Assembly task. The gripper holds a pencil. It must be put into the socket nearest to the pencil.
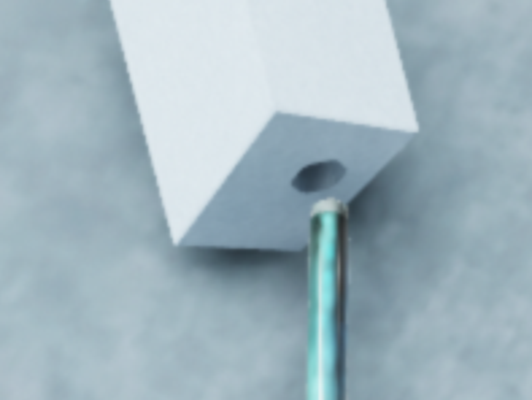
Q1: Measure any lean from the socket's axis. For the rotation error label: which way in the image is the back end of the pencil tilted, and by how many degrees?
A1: Left, 15.4°

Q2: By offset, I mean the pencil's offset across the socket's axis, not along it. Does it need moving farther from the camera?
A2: Yes.
